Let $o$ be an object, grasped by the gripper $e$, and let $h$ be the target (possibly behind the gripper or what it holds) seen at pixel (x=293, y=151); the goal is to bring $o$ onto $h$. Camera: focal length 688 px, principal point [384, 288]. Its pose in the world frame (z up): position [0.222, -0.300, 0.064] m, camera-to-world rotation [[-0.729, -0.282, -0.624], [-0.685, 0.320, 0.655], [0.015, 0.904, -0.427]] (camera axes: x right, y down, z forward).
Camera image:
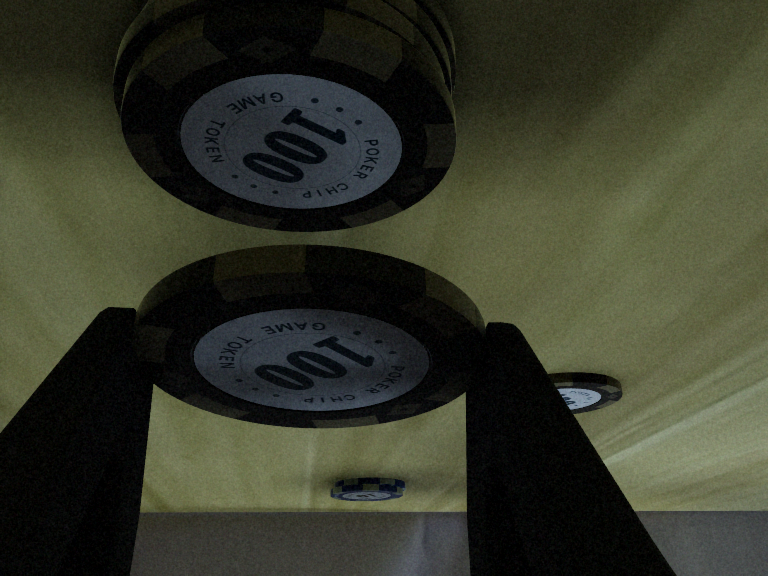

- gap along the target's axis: 22.5 mm
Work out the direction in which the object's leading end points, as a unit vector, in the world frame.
[-0.08, 0.08, -0.99]
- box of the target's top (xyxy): [121, 25, 457, 233]
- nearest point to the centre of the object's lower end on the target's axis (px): [284, 320]
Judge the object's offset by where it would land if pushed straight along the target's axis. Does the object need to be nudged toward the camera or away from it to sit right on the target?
Toward it
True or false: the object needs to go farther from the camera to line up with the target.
False
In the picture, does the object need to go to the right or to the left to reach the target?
It needs to go to the left.
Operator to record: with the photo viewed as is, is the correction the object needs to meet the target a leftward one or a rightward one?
Leftward
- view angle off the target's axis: 54°
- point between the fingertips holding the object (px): [314, 340]
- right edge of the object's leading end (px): [480, 349]
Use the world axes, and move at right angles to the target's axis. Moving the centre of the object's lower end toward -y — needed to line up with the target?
yes
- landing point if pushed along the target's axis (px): [319, 182]
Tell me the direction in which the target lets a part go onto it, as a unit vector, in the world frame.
[0.00, 0.00, -1.00]
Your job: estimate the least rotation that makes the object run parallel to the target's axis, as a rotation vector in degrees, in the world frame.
[-5, -5, 0]
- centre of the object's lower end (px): [314, 342]
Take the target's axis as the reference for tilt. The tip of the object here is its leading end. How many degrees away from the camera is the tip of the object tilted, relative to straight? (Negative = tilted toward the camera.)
7°
